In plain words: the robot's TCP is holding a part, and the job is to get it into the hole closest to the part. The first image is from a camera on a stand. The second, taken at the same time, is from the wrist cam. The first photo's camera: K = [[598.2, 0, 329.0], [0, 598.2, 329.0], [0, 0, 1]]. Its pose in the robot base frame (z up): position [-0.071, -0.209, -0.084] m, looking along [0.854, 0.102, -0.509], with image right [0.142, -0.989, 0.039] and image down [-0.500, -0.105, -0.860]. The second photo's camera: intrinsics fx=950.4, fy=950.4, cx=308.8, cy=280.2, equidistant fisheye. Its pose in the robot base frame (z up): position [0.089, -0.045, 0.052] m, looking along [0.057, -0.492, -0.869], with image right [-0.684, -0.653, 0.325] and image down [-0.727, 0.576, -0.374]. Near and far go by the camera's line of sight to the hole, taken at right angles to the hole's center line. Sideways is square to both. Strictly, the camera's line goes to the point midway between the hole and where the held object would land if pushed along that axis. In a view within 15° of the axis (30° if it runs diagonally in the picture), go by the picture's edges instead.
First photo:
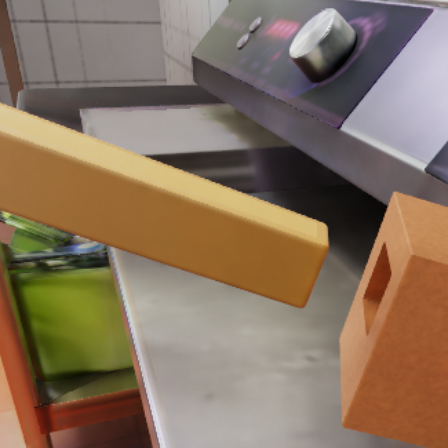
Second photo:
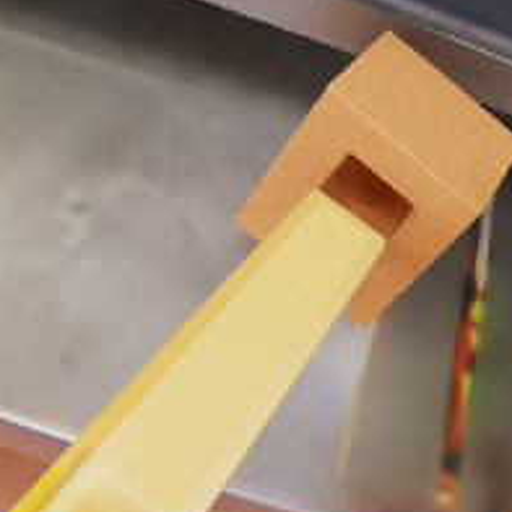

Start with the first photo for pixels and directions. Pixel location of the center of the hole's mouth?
[375, 287]

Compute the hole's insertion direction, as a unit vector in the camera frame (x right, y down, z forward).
[0.96, 0.25, 0.15]

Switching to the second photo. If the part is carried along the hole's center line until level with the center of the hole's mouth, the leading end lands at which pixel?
[364, 200]

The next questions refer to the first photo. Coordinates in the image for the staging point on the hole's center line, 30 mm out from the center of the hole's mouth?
[289, 264]

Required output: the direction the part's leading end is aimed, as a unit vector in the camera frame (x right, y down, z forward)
[0.93, 0.31, 0.19]

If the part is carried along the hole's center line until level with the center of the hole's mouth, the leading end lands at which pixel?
[377, 282]

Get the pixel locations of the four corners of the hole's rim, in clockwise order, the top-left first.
[384, 239], [391, 274], [366, 338], [362, 298]

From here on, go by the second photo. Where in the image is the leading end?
[333, 238]

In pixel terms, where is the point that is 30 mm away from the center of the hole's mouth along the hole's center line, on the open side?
[317, 261]

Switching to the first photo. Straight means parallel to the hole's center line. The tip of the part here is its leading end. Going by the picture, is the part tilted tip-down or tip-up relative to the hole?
tip-down

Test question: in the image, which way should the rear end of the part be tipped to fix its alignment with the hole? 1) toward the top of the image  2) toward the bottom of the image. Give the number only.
2

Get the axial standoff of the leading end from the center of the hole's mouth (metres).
0.0208

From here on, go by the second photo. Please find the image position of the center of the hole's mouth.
[363, 205]

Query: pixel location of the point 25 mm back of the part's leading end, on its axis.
[295, 286]

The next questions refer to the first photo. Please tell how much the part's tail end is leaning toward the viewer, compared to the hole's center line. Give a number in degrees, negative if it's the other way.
+2.2

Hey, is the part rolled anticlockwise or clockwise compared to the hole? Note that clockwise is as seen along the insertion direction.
anticlockwise

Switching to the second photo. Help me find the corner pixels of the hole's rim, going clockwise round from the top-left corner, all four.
[347, 149], [421, 211], [377, 258], [308, 199]

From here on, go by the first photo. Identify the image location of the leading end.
[317, 266]

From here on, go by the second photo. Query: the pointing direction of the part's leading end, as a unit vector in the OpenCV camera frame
[0.40, -0.52, 0.75]

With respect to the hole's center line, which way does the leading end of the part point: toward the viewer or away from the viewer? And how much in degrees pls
4.5° away

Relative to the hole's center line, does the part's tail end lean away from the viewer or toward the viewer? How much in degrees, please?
4.5° toward
